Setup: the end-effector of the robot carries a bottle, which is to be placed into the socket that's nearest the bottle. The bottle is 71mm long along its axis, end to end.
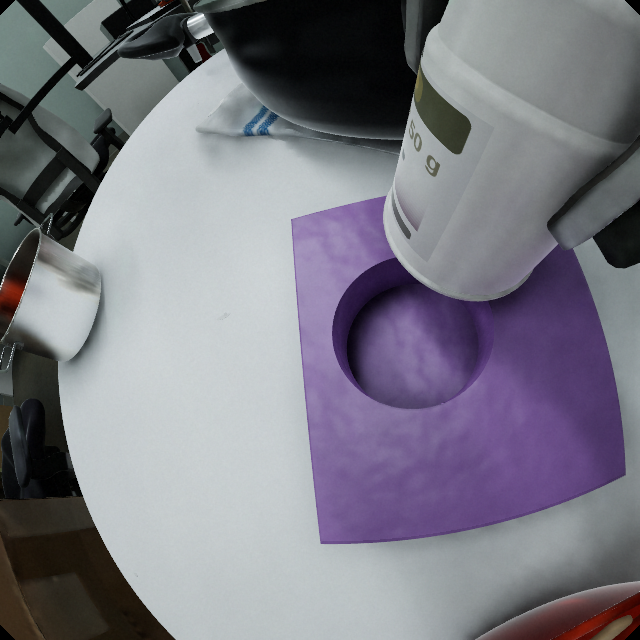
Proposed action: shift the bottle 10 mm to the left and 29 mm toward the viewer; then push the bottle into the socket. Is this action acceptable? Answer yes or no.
No. Tilt the bottle's rear end 10° to the left and 4° away from the viewer, pivoting on its leading end. Then make that move, and slide it straight in.
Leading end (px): (464, 224)
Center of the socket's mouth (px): (413, 326)
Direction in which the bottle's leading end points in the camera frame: [0.13, 0.20, 0.97]
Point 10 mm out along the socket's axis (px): (413, 315)
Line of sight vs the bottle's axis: 35°
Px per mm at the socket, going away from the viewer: 3.3
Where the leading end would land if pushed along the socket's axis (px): (459, 248)
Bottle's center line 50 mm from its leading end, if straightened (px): (486, 57)
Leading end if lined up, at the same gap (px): (413, 311)
